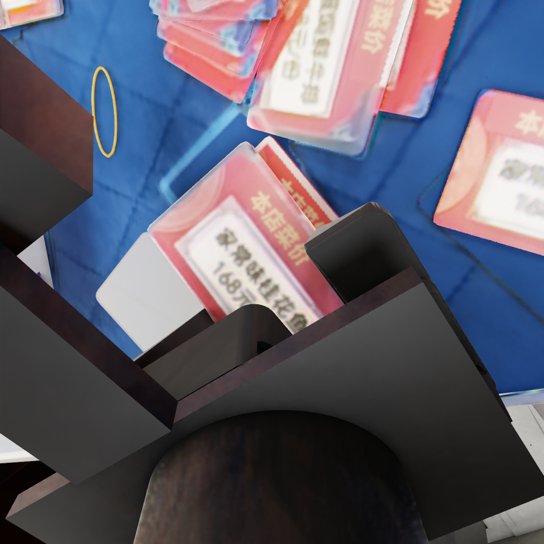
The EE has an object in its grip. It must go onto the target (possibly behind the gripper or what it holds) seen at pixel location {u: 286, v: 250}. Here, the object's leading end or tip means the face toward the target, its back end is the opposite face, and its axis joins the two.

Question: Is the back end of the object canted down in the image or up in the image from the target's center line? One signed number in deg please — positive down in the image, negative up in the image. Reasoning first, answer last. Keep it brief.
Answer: Leading end at (262, 274)
10 mm back along its center line: (255, 278)
If it were straight, that would be at (253, 280)
The difference has a component of 2.3 px up in the image
At about 2.39 px/mm, that's 2.3 / 2.39 = 1.0 mm
Its back end leans asin(1.0 / 10) = 6° that way, so its leading end points down in the image
So: -6
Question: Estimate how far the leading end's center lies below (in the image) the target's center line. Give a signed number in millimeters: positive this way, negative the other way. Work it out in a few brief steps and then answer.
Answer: Leading end at (262, 274), target at (286, 250)
Gap along the axis ≈ 31.4 mm
Pushed straight on, it lands at (284, 258)
Its miss has a component of 7.8 px down in the image
Scale that way ≈ 2.0 px/mm
Offset = 7.8 / 2.0 = 3.9 mm
So: +3.9
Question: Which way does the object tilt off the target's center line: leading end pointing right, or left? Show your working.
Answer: Leading end at (262, 274)
10 mm back along its center line: (255, 278)
If it were straight, that would be at (253, 280)
The difference has a component of 2.0 px right
At about 2.33 px/mm, that's 2.0 / 2.33 = 0.9 mm
Its back end leans asin(0.9 / 10) = 5° that way, so its leading end points left
So: left
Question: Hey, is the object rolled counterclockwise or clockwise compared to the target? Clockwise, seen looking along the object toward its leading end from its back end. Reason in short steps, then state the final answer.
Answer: Across its leading end, its midline runs from (196, 186) to (328, 363)
Matched to the target, that would run from (193, 188) to (331, 361)
So it's rolled about 2° clockwise
So: clockwise
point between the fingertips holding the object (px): (269, 281)
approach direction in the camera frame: [0.33, -0.24, 0.91]
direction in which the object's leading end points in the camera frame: [0.24, -0.15, 0.96]
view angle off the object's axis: 18 deg
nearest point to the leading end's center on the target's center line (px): (263, 265)
